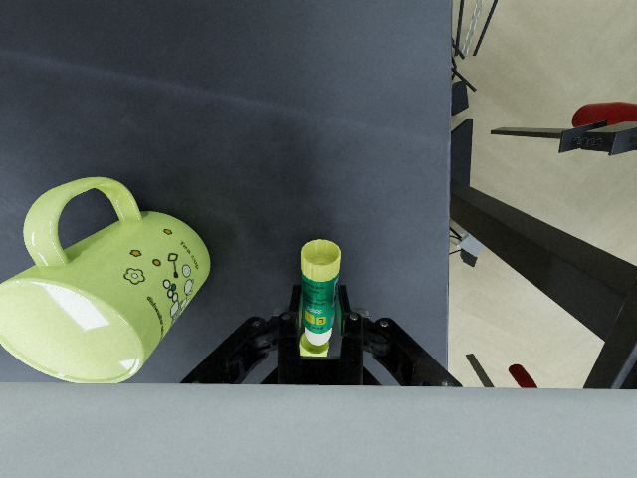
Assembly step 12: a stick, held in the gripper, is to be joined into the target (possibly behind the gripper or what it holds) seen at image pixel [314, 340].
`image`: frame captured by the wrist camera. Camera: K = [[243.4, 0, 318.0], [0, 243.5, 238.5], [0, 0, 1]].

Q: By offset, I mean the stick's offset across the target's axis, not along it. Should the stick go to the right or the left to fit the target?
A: It should go to the left.
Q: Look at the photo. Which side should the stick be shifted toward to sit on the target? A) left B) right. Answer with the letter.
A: A
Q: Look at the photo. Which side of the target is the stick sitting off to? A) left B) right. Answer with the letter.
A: B
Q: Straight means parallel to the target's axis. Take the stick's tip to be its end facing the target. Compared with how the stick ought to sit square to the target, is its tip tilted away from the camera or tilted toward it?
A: Away from the camera
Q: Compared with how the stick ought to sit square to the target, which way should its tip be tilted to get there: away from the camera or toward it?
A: Toward it
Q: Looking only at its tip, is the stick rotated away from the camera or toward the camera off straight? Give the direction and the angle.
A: Away from the camera, 13°
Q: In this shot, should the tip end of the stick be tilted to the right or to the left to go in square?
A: It should be tilted to the left.
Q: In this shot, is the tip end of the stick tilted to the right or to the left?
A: It's tilted to the right.
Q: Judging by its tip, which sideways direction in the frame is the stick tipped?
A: Right
